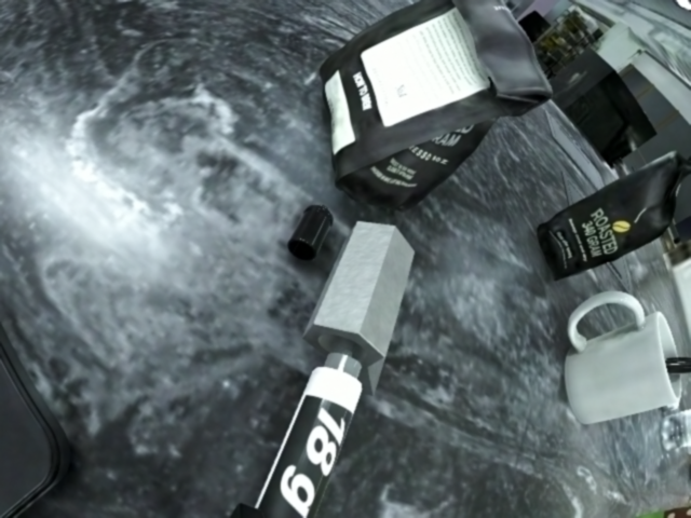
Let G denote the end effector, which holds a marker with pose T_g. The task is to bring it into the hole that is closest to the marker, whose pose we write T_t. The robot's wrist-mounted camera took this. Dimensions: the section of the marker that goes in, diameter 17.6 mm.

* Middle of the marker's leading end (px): [348, 350]
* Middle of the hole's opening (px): [342, 347]
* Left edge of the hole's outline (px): [318, 339]
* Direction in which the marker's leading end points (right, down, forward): [0.32, -0.73, 0.60]
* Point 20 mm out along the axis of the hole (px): [323, 397]
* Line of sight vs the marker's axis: 67 degrees
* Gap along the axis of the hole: 1.9 mm
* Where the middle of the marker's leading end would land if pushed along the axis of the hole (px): [350, 345]
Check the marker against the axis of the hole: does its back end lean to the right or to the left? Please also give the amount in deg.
Left, 1 degree
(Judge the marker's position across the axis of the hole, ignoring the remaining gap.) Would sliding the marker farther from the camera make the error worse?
No
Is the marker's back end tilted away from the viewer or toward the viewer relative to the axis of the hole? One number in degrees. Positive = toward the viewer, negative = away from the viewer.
0
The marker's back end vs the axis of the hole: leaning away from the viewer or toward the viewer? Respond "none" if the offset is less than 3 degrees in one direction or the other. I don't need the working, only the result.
none
